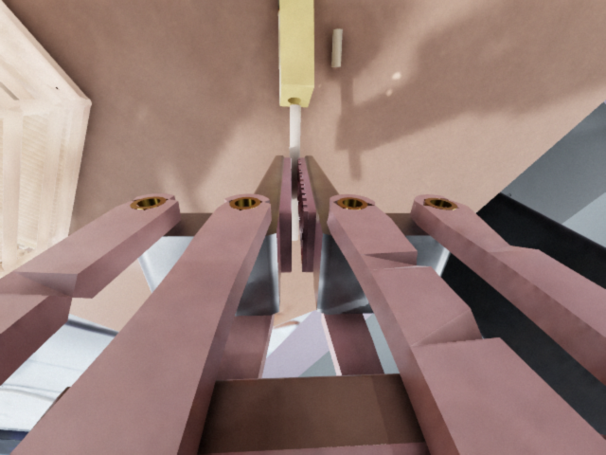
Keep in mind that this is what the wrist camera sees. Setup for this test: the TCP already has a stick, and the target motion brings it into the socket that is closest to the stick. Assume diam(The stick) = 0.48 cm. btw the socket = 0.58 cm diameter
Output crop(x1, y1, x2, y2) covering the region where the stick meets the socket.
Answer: crop(250, 80, 350, 180)
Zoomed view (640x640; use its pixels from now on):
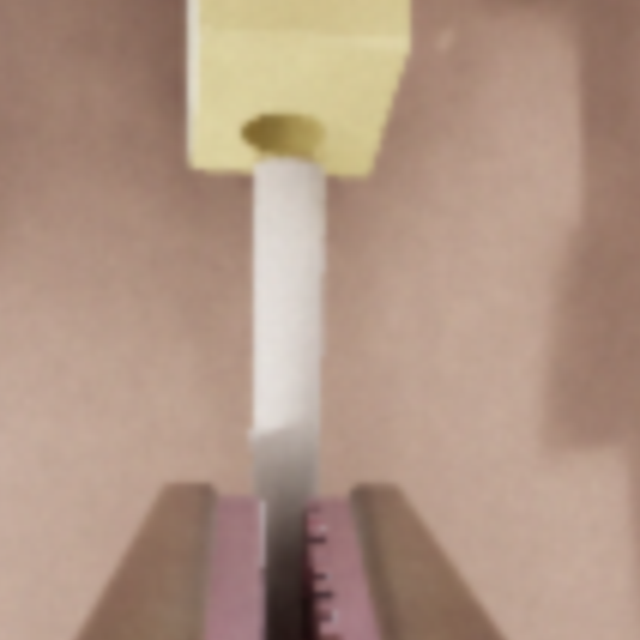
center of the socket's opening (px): (284, 134)
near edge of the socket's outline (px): (283, 112)
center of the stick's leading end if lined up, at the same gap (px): (284, 147)
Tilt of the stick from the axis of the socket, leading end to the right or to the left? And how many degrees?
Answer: 2 deg right
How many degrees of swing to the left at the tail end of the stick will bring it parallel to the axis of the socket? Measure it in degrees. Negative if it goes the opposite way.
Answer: -2
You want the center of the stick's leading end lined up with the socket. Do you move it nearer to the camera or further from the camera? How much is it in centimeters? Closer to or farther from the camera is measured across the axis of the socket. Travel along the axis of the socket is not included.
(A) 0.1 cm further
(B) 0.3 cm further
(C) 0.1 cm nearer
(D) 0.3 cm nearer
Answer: D
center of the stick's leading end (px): (289, 167)
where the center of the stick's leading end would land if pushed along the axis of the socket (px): (289, 154)
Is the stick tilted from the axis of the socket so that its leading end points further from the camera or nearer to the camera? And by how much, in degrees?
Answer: 13 deg nearer
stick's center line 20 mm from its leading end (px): (285, 471)
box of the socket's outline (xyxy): [241, 112, 327, 154]
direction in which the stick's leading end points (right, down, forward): [0.02, -0.96, -0.29]
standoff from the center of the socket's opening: 0.1 cm
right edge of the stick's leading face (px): (324, 168)
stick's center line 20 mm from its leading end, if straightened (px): (293, 462)
